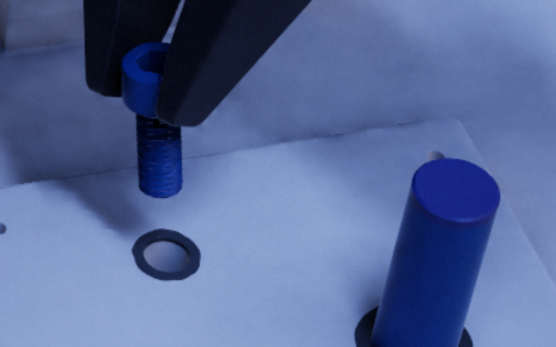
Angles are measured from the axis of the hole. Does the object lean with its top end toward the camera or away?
away

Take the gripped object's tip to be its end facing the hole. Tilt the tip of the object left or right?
Left

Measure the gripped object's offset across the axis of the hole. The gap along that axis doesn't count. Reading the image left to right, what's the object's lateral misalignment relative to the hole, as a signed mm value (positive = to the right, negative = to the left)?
-3.5 mm

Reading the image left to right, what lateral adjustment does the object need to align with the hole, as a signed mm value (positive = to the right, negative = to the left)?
+3.5 mm

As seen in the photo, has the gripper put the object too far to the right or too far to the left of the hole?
It has put it too far to the left.
